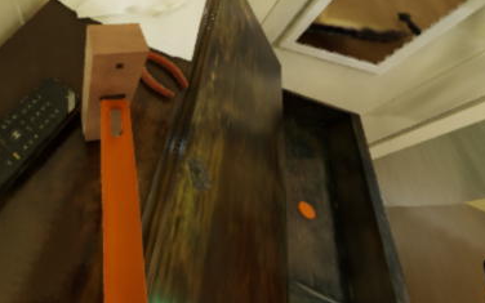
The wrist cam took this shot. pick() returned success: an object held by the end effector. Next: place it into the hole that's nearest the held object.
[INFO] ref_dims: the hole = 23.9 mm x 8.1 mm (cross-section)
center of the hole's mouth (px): (112, 97)
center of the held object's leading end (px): (114, 100)
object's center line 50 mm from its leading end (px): (118, 164)
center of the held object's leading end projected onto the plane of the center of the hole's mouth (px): (112, 91)

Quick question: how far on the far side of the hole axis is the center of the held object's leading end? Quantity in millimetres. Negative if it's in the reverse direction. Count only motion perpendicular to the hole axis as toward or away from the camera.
-9

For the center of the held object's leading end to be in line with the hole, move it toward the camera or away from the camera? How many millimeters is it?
away, 9 mm

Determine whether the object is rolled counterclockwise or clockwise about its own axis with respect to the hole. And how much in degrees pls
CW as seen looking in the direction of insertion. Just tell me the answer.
counterclockwise, 6°

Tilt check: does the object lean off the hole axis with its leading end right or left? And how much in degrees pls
right, 8°

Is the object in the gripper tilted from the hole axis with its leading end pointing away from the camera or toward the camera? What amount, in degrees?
away, 7°
